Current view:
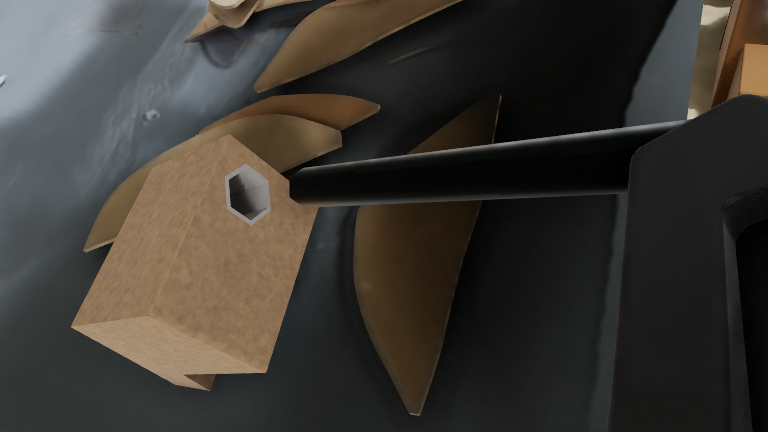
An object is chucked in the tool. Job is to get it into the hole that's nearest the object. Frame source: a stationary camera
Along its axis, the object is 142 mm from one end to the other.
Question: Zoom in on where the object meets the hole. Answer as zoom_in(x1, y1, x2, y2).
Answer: zoom_in(180, 80, 420, 320)
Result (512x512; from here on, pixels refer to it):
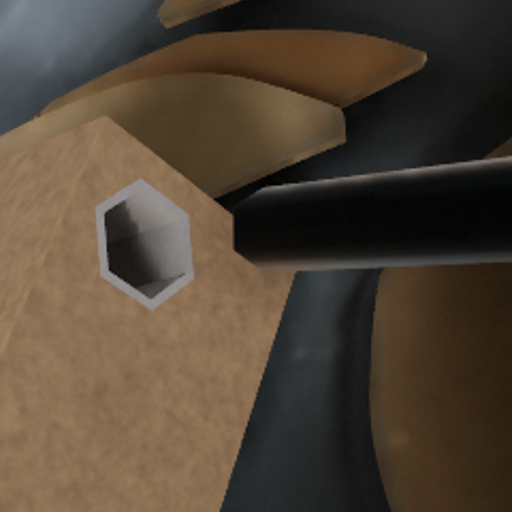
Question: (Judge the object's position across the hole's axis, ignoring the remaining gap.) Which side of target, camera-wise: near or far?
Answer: Far.
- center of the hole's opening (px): (146,243)
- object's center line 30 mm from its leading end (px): (464,213)
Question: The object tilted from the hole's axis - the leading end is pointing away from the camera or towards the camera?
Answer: away
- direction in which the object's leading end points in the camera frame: [-0.71, 0.02, 0.71]
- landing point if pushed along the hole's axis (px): (180,254)
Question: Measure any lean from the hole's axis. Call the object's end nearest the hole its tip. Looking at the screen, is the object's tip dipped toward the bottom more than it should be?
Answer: No
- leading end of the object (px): (259,230)
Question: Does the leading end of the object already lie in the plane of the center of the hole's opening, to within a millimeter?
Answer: no
